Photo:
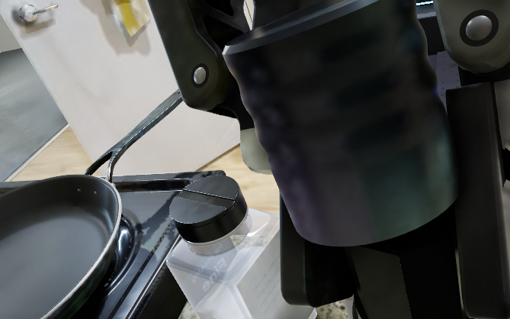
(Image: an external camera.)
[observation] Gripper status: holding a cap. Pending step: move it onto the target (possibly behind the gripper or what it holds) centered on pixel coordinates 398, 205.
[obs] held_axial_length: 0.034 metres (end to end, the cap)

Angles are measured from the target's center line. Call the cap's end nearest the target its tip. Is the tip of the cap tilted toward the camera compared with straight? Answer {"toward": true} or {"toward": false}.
{"toward": true}
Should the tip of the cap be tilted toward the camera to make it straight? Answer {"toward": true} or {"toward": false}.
{"toward": false}
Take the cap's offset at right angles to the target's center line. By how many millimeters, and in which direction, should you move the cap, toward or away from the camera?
4 mm away from the camera
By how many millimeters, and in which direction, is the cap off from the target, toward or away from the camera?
4 mm toward the camera
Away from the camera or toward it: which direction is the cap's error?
Toward the camera.
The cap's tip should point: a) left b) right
a
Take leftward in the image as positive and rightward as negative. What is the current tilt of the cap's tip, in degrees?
-6°
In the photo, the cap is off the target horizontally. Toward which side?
The left side
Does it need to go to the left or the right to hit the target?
right
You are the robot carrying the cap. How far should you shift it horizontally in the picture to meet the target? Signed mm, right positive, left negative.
+4 mm
